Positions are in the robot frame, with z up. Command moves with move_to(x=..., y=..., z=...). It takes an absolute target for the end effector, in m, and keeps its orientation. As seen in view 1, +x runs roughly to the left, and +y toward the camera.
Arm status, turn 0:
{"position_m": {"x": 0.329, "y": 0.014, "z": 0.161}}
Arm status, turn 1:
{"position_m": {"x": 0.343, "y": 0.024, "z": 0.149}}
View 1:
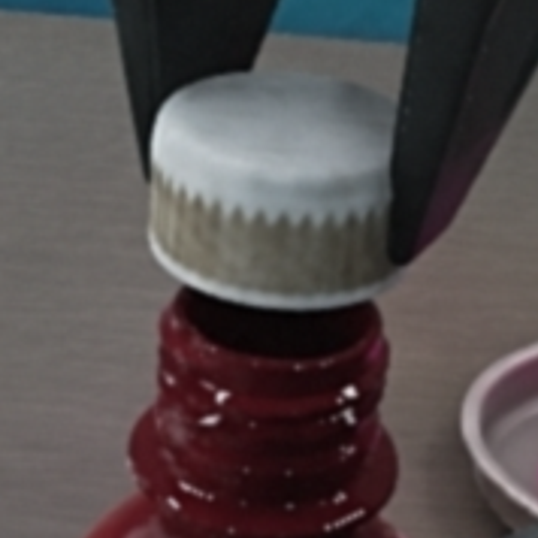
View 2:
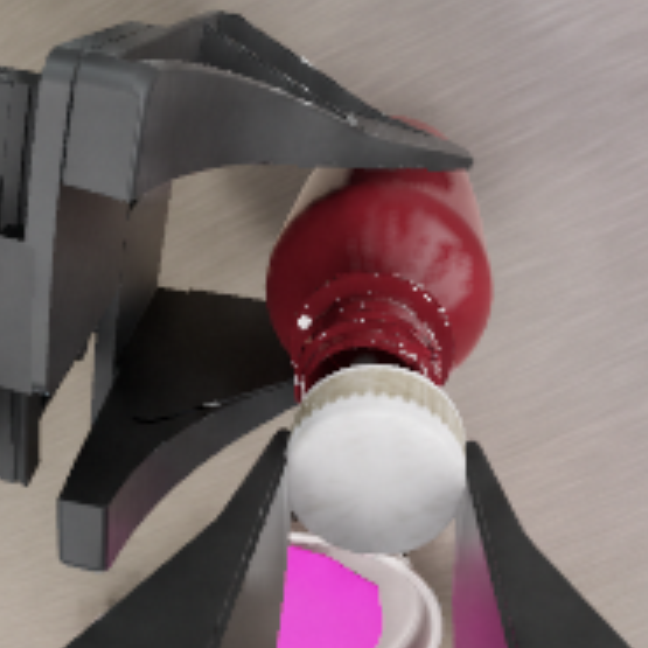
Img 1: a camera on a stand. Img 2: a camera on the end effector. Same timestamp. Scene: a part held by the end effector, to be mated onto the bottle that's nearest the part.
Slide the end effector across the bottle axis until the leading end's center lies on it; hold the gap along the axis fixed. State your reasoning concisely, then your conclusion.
Now at {"x": 0.343, "y": 0.024, "z": 0.149}
Move by {"x": 0.000, "y": 0.005, "z": 0.000}
x: 0.343 + 0.000 = 0.343
y: 0.024 + 0.005 = 0.029
z: 0.149 + 0.000 = 0.149
=> move_to(x=0.343, y=0.029, z=0.149)
